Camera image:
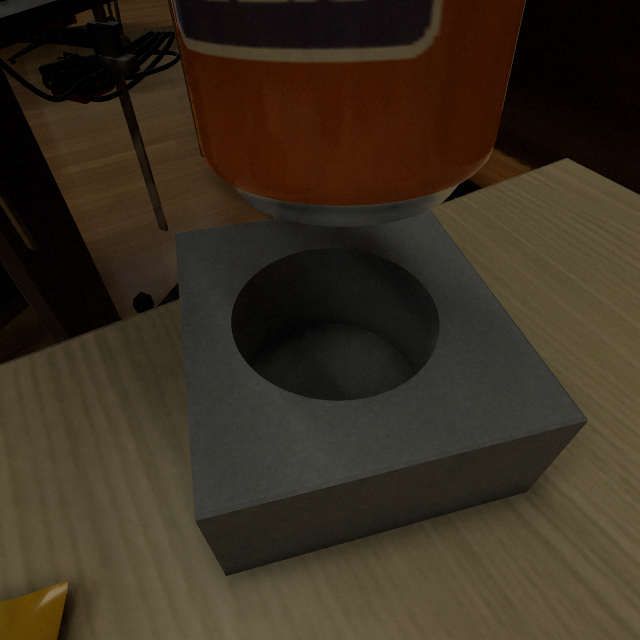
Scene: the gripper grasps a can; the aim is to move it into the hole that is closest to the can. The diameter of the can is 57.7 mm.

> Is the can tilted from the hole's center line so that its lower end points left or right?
right

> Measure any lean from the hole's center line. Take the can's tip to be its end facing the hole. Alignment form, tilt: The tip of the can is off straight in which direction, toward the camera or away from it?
The tip is off straight by 7° toward the camera.

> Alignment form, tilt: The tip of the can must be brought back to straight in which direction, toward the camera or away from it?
The tip must be brought back 7° away from the camera.
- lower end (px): x=345, y=176
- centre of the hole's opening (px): x=335, y=312
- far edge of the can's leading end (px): x=347, y=139
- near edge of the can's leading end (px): x=342, y=230
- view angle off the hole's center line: 44 degrees
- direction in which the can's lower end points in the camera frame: [0.03, 0.77, 0.64]
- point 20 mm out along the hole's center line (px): x=337, y=257
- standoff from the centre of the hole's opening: 42.5 mm
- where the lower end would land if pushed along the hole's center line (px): x=338, y=312
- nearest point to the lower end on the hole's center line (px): x=341, y=176
